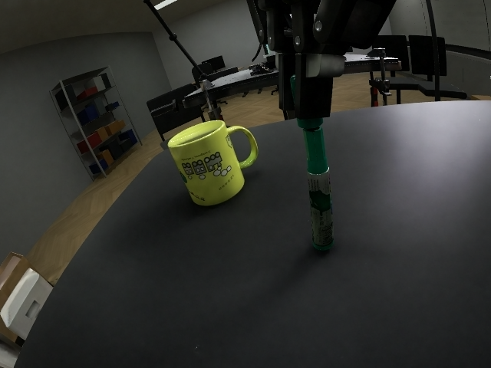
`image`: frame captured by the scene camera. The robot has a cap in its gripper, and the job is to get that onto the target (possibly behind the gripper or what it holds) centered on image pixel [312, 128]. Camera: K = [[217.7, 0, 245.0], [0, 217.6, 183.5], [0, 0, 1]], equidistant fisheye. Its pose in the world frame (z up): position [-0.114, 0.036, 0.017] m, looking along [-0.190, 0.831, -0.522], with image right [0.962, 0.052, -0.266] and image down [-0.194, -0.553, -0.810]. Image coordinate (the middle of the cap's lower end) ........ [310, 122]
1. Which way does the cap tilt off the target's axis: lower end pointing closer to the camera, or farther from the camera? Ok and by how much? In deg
Farther, 5°

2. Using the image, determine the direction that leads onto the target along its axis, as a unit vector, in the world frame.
[0.00, 0.00, -1.00]

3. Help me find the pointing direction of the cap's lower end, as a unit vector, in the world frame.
[0.02, 0.09, -1.00]

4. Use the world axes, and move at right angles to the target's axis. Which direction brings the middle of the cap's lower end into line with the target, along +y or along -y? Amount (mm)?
-y, 2 mm

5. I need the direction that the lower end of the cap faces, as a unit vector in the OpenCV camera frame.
[0.29, 0.75, 0.59]

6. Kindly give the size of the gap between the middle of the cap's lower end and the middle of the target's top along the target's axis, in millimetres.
3 mm

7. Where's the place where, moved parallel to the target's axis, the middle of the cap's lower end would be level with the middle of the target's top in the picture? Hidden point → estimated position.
[310, 127]

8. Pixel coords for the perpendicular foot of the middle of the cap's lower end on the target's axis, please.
[311, 123]

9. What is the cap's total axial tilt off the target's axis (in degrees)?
5°

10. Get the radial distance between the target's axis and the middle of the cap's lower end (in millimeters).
2 mm
